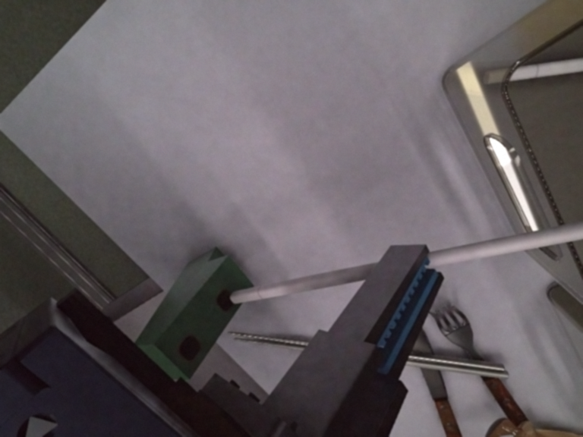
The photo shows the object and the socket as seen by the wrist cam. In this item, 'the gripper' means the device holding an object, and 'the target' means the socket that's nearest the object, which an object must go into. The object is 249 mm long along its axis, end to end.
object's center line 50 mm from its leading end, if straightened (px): (289,286)

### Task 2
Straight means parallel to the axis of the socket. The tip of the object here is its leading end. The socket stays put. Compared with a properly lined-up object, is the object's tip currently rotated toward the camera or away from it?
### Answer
The tip is rotated 2° toward the camera.
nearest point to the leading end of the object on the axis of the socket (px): (229,299)
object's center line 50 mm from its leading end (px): (292,286)

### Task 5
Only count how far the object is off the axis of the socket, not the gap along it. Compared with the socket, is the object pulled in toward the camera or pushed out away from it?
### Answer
Pushed out

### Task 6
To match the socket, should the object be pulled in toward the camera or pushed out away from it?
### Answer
Pulled in
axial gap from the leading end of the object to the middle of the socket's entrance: 3.8 mm
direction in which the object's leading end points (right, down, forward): [-0.75, 0.27, 0.60]
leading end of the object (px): (234,297)
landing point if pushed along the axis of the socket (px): (230,298)
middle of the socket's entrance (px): (225,300)
